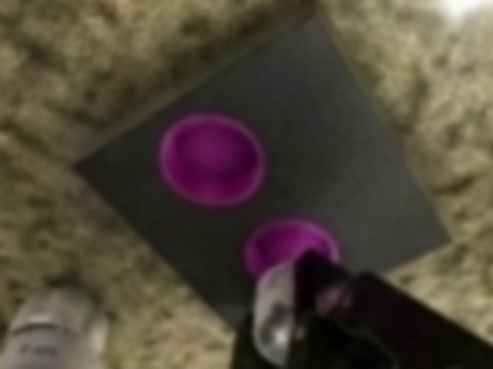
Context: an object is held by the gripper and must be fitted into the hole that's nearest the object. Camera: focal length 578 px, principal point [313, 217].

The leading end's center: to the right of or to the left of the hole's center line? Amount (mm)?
4 mm right
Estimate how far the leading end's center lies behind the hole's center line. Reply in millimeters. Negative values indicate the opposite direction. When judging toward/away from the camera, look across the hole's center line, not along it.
3
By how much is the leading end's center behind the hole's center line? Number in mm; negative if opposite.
3
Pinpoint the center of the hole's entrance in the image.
[290, 257]
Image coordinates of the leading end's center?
[298, 295]
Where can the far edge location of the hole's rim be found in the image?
[289, 289]
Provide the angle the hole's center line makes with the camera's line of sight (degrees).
40
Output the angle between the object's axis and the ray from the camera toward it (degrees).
38
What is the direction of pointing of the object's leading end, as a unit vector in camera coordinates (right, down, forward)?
[-0.04, -0.50, 0.86]
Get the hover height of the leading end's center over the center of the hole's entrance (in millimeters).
16
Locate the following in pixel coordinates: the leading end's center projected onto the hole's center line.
[288, 288]
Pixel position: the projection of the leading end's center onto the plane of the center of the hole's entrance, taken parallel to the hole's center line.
[300, 263]
